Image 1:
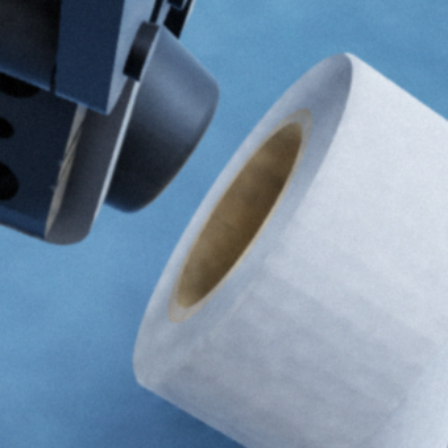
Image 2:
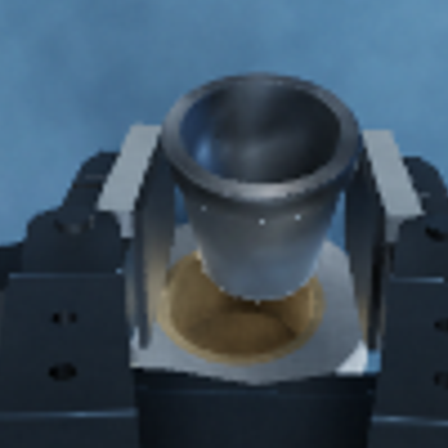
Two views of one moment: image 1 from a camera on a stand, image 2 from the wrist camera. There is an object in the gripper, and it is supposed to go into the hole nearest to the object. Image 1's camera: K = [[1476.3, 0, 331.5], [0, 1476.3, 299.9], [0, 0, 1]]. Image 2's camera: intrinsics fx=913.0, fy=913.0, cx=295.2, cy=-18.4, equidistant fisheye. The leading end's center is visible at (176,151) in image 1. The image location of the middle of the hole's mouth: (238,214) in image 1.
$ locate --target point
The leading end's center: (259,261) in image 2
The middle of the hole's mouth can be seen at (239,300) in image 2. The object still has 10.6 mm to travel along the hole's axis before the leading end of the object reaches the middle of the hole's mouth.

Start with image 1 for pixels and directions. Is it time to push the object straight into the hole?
Not yet. Swing the object's tail end 2° away from the camera, pivoting on its leading end. Shift the object 0.25 cm down in the image and 0.26 cm toward the camera. Then push it straight in.
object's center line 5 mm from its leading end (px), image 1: (144,128)
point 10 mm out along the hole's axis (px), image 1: (172,172)
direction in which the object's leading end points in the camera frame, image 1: [0.78, 0.53, 0.33]
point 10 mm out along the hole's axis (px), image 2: (239,263)
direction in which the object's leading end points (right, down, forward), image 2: [-0.03, 0.87, 0.50]
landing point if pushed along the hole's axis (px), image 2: (258,300)
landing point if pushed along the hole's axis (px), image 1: (245,195)
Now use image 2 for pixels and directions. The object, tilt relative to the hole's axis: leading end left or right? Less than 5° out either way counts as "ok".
ok
